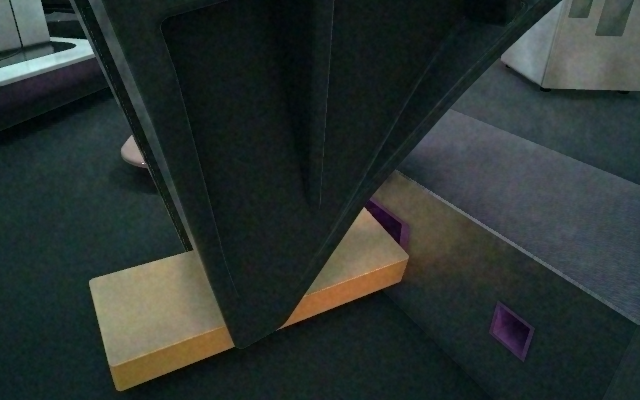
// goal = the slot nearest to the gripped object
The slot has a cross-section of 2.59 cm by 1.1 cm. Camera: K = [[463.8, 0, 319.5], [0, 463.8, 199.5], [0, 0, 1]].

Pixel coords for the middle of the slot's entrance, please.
[372, 219]
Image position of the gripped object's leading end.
[380, 240]
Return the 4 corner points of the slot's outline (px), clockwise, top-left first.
[350, 185], [402, 224], [397, 257], [348, 215]
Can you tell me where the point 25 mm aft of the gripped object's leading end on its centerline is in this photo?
[305, 265]
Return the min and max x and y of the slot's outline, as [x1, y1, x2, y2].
[348, 185, 402, 257]
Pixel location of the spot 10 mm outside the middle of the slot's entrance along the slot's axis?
[343, 227]
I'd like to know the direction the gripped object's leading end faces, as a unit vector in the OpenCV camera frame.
[0.86, -0.23, 0.45]
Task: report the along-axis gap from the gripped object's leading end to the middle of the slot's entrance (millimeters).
0.8
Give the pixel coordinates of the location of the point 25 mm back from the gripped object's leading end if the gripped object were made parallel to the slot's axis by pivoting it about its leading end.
[304, 264]
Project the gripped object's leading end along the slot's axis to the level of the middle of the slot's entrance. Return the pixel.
[383, 239]
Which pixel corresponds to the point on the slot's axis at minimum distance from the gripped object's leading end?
[370, 220]
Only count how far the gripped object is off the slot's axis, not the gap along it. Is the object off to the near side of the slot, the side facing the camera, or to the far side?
near
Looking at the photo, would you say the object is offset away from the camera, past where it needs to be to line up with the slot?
No
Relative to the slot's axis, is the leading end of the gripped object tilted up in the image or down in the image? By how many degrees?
0.9 degrees up
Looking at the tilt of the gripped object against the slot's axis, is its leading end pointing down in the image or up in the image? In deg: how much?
0.9 degrees up
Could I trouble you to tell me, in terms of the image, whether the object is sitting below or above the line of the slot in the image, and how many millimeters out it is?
Below, 6.5 mm
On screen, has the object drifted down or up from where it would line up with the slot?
Down
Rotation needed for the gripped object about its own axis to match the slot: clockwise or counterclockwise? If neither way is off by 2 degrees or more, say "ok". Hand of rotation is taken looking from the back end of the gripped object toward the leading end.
Counterclockwise
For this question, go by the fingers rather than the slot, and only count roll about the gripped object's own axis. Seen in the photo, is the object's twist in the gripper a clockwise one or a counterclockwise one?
It's a clockwise twist.
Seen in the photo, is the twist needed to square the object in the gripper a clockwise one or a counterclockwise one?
It's a counterclockwise twist.
